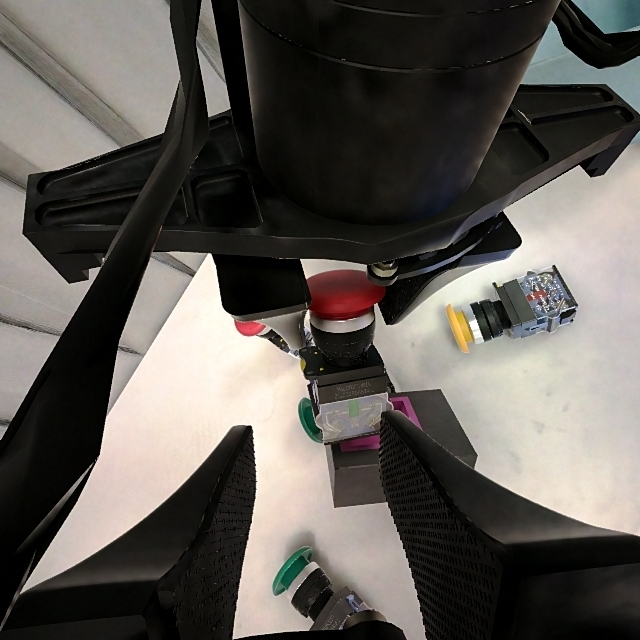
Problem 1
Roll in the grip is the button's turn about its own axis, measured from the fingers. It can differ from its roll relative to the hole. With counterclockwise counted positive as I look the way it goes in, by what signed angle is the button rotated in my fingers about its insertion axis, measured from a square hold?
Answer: -5°
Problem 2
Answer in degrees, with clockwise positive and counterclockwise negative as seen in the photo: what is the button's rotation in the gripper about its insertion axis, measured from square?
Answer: +5°
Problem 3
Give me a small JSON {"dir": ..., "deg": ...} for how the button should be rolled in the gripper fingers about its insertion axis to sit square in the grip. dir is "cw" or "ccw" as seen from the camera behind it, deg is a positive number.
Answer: {"dir": "ccw", "deg": 5}
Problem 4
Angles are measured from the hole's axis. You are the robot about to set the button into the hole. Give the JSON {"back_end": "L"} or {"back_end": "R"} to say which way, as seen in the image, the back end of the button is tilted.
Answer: {"back_end": "L"}
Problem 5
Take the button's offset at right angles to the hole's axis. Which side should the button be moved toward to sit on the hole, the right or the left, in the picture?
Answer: right
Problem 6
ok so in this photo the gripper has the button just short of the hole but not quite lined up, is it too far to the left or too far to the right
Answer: too far to the left
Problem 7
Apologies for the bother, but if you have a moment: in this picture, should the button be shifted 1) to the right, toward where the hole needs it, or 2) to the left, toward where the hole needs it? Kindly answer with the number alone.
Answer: 1
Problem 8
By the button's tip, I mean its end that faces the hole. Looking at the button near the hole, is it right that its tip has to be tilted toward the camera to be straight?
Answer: No
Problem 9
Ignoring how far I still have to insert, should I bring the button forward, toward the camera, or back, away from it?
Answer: I should bring it back.
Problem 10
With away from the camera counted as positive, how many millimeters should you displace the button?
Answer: 15 mm
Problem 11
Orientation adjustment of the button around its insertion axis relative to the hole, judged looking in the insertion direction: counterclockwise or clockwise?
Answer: clockwise
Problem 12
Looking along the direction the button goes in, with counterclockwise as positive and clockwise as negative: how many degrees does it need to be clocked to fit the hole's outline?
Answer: -4°
